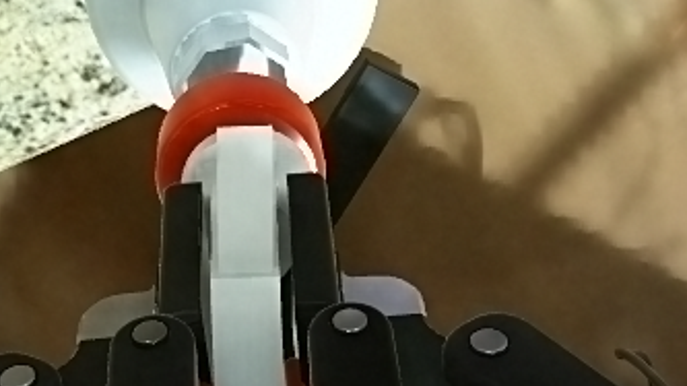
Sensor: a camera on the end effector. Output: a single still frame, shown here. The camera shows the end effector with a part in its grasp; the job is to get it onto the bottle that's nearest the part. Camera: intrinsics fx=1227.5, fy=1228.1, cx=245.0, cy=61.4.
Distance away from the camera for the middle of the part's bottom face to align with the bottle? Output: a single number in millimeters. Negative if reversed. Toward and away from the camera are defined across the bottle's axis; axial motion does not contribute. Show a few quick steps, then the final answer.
Leading end at (239, 147), bottle at (237, 95)
Gap along the axis ≈ 23.7 mm
Pushed straight on, it lands at (237, 105)
Its miss has a component of 9.5 px farther from the camera
Scale that way ≈ 4.22 px/mm
Offset = 9.5 / 4.22 = 2.3 mm
=> -2.3

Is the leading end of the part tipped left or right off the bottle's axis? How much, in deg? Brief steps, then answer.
Leading end at (239, 147)
50 mm back along its center line: (245, 272)
If it were straight, that would be at (245, 268)
The difference has a component of 0.1 px right
At about 6.05 px/mm, that's 0.1 / 6.05 = 0.0 mm
Its tail end leans asin(0.0 / 50) = 0° that way
=> 0 deg

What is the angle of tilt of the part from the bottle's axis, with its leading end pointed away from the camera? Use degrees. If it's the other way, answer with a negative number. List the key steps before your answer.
Leading end at (239, 147)
50 mm back along its center line: (245, 272)
If it were straight, that would be at (245, 268)
The difference has a component of 3.8 px farther from the camera
At about 5.37 px/mm, that's 3.8 / 5.37 = 0.7 mm
Its tail end leans asin(0.7 / 50) = 1° that way, so its leading end points closer to the camera
=> -1
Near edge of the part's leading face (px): (235, 72)
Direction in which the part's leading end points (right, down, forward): [-0.03, -0.35, 0.94]
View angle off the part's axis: 24 deg
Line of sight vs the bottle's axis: 21 deg
